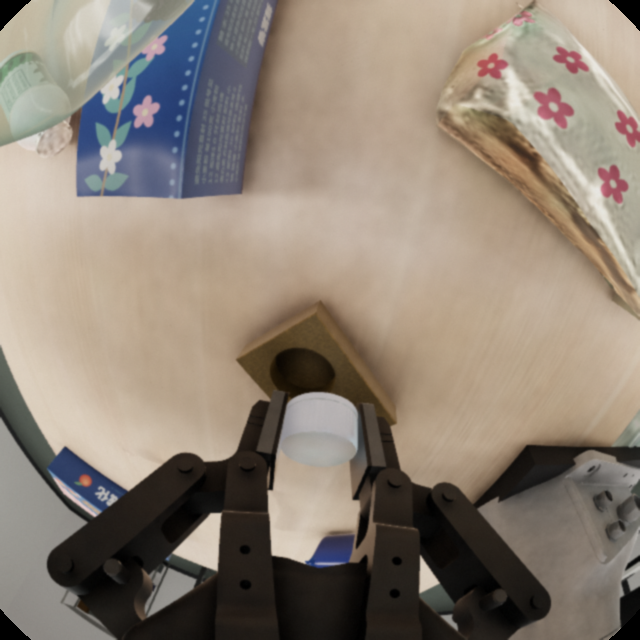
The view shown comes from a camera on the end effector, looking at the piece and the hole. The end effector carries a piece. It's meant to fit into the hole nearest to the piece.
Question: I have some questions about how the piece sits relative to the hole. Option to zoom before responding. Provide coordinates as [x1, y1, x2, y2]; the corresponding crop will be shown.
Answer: [260, 320, 450, 510]
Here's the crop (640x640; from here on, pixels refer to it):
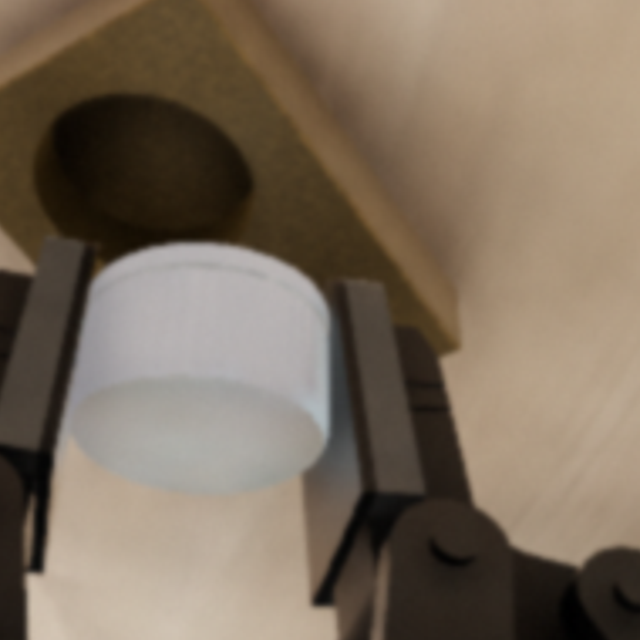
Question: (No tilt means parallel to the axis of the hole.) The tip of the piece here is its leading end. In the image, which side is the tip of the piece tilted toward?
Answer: Left
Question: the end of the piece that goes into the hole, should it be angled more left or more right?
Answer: right
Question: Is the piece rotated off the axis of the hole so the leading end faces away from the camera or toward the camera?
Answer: toward
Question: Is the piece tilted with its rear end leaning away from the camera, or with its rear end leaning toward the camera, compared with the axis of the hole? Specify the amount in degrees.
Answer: away, 9 degrees
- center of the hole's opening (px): (141, 189)
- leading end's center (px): (206, 319)
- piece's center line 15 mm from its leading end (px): (197, 421)
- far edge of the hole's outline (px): (123, 269)
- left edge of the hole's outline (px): (33, 159)
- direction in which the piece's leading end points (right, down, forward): [0.07, -0.59, 0.80]
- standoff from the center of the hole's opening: 23.2 mm
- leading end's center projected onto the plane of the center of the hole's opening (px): (229, 207)
